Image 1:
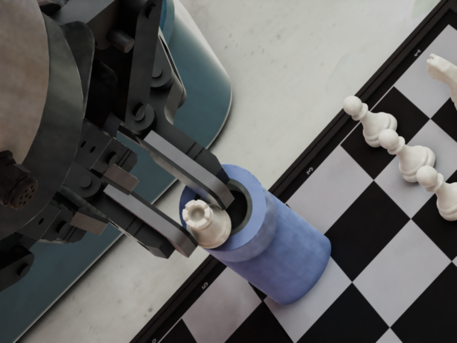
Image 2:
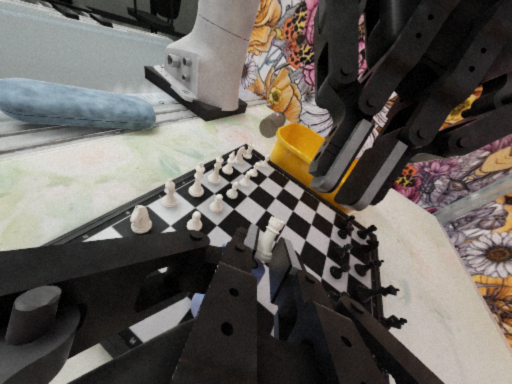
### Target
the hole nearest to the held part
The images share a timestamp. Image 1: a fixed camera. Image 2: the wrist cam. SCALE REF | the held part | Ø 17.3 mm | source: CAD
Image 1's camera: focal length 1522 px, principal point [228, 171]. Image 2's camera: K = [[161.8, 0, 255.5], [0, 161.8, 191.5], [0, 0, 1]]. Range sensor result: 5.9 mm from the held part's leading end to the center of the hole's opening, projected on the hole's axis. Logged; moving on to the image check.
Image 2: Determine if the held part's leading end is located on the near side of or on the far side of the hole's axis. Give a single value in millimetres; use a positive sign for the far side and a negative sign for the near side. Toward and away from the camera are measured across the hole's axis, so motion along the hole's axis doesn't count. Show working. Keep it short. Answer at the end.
Image 2: leading end at [259, 255], hole at [243, 257]
Image 1: leading end at [209, 226], hole at [222, 207]
Let g be the gap along the axis, d the offset away from image 2's camera, and s the offset to the right in image 2
s ≈ 8.8 mm
In image 2 it looks 6.6 mm out along the axis: 0.93 g + 0.36 d - 0.01 s = 6.6
In image 1 it looks -1.5 mm out along the axis: 0.24 g - 0.97 d + 0.05 s = -1.5
Solving: g = 5.9 mm, d = 3.4 mm
Final answer: 3.4

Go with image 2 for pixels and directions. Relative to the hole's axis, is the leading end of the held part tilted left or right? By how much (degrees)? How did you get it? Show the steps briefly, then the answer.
Leading end at [259, 255]
20 mm back along its center line: [272, 230]
If it were straight, that would be at [272, 230]
The difference has a component of 0.6 px left
At about 1.44 px/mm, that's 0.6 / 1.44 = 0.4 mm
Its rear end leans asin(0.4 / 20) = 1° that way, so its leading end points right
Final answer: Right, 1 degree

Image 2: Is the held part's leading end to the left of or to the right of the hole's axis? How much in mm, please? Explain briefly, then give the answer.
Leading end at [259, 255], hole at [243, 257]
Gap along the axis ≈ 5.9 mm
Pushed straight in, it lands at [255, 262]
Its miss has a component of 12.7 px right
Scale that way ≈ 1.45 px/mm
Offset = 12.7 / 1.45 = 8.8 mm
Final answer: Right, 8.8 mm

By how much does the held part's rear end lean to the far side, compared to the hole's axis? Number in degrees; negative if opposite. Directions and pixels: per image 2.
-1
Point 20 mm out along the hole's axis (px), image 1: [213, 198]
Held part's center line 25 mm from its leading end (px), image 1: [197, 215]
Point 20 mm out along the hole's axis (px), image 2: [257, 232]
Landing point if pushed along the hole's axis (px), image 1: [212, 229]
